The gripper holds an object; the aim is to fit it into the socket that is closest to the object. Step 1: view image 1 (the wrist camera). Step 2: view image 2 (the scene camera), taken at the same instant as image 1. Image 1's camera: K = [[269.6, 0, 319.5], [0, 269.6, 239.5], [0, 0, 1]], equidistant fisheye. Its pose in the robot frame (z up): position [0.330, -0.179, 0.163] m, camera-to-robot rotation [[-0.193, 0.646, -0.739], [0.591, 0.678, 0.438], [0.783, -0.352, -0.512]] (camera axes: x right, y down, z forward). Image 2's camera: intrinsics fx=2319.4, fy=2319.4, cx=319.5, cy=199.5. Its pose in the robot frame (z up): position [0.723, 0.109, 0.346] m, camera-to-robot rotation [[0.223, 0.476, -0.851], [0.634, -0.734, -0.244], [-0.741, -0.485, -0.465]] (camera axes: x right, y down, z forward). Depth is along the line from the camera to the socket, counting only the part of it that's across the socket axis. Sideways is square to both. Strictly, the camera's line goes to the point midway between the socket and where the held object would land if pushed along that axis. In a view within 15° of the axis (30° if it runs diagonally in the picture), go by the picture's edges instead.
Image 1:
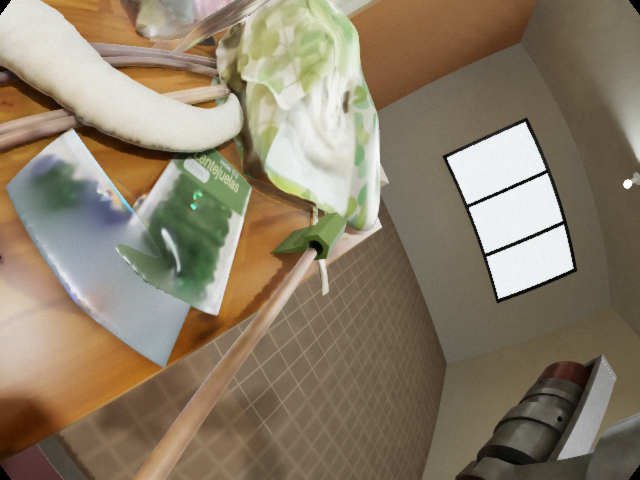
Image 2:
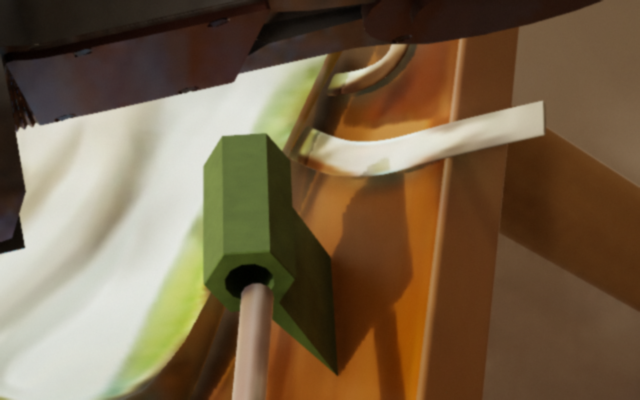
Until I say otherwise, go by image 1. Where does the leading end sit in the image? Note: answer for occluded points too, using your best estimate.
[311, 252]
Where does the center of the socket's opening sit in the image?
[315, 248]
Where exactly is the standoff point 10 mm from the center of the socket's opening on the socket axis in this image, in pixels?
[310, 253]
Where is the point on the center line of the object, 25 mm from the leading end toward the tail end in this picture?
[301, 267]
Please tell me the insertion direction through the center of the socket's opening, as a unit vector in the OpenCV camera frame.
[0.35, -0.43, 0.83]
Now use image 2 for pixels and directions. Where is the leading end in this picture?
[257, 294]
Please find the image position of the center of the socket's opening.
[249, 282]
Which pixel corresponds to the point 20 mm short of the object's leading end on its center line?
[253, 341]
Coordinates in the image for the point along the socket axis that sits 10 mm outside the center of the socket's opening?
[250, 306]
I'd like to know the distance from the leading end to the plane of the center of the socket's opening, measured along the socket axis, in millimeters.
4.3
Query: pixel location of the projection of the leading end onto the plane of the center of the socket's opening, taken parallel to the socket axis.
[257, 284]
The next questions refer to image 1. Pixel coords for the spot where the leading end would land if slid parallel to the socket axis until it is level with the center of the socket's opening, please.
[313, 249]
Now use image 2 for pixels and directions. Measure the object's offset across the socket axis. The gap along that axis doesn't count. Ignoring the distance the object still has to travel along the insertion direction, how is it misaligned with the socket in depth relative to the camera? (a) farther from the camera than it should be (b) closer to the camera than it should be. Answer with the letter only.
a
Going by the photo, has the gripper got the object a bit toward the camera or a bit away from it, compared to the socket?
A bit away from the camera, 0.7 mm.
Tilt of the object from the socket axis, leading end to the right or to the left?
Right
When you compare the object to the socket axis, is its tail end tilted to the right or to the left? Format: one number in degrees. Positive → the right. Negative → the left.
-4.4
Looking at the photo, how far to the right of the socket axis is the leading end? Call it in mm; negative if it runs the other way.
+2.2
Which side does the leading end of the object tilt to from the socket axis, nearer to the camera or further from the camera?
Further
